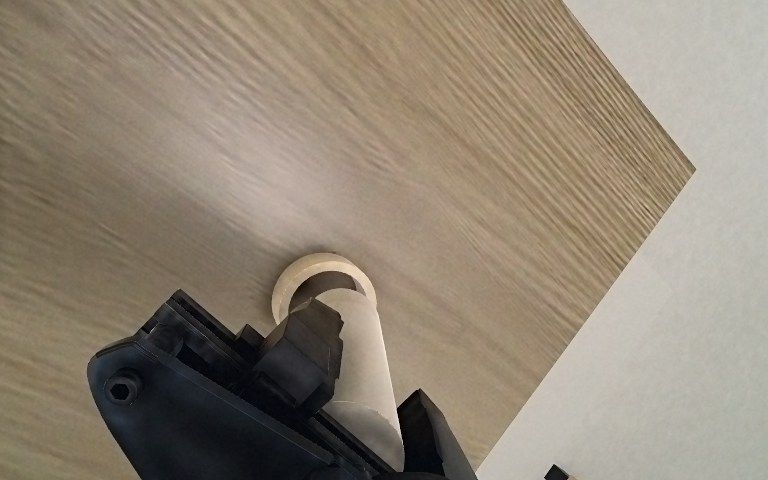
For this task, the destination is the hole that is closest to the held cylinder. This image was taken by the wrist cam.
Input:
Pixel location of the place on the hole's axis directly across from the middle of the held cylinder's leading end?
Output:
(341, 325)
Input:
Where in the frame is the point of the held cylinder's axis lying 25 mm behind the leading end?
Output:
(340, 350)
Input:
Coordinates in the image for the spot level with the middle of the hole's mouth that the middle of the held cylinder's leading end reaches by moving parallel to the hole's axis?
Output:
(328, 310)
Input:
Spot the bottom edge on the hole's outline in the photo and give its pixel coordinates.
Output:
(330, 348)
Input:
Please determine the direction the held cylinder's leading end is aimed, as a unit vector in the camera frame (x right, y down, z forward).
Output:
[-0.07, -0.18, 0.98]
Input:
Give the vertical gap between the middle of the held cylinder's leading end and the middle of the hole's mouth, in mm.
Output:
17
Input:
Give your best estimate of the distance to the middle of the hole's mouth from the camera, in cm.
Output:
23.2 cm
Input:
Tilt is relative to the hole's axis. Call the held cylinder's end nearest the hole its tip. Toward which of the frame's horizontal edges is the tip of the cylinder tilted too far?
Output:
Toward the bottom edge
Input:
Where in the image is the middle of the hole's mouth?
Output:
(329, 310)
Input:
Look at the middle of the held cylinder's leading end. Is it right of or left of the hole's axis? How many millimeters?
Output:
0 mm
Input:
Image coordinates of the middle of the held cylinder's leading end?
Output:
(340, 325)
